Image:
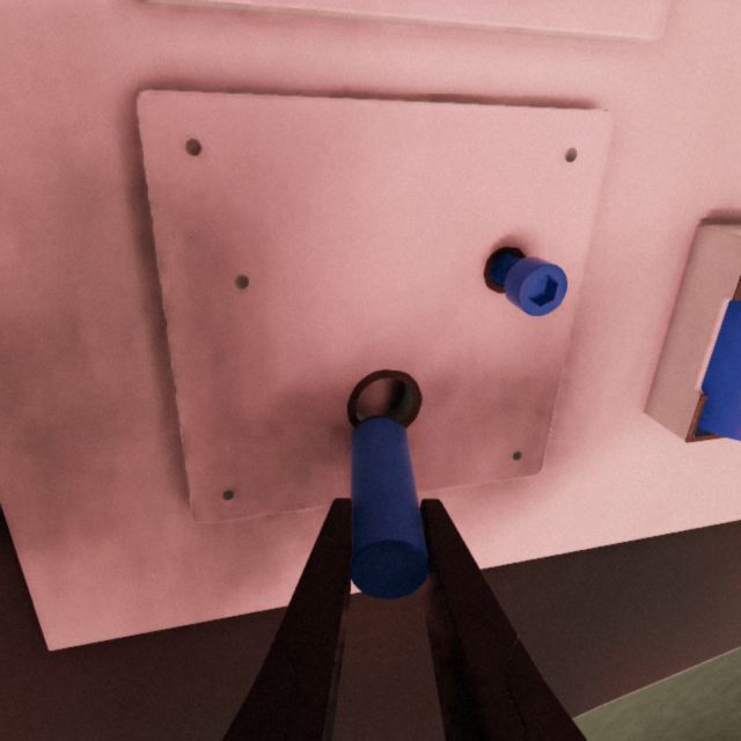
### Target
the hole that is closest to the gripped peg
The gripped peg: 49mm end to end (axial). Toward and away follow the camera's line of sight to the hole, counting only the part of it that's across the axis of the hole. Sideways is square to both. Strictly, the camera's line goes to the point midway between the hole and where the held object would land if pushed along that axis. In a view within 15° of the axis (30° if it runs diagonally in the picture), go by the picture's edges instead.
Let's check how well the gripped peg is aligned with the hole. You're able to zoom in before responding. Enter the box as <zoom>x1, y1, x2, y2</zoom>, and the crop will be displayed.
<zoom>220, 290, 490, 560</zoom>
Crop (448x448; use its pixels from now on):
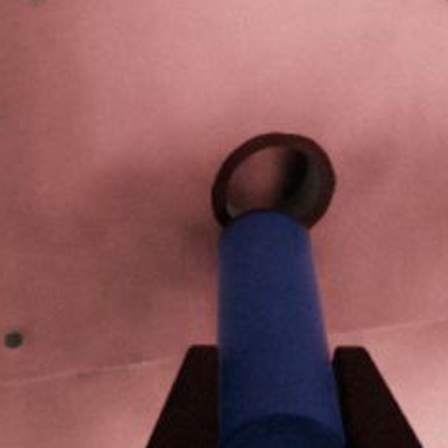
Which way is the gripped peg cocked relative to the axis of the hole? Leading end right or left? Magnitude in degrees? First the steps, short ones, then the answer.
Leading end at (264, 246)
30 mm back along its center line: (273, 361)
If it were straight, that would be at (323, 358)
The difference has a component of 44.7 px left
At about 7.13 px/mm, that's 44.7 / 7.13 = 6.3 mm
Its tail end leans asin(6.3 / 30) = 12° that way, so its leading end points right
Final answer: 12° right
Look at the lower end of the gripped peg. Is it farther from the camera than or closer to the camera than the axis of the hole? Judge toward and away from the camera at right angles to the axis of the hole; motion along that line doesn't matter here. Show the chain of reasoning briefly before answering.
Leading end at (264, 246), hole at (274, 191)
Gap along the axis ≈ 3.1 mm
Pushed straight in, it lands at (260, 236)
Its miss has a component of 32.5 px farther from the camera
Scale that way ≈ 4.8 px/mm
Offset = 32.5 / 4.8 = 6.8 mm
Final answer: Farther
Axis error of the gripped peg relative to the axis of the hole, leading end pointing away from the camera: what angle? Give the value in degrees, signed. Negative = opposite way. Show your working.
Leading end at (264, 246)
30 mm back along its center line: (273, 361)
If it were straight, that would be at (323, 358)
The difference has a component of 17.8 px closer to the camera
At about 5.31 px/mm, that's 17.8 / 5.31 = 3.4 mm
Its tail end leans asin(3.4 / 30) = 7° that way, so its leading end points farther from the camera
Final answer: 7
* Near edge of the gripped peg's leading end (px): (245, 209)
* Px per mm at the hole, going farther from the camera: 4.9
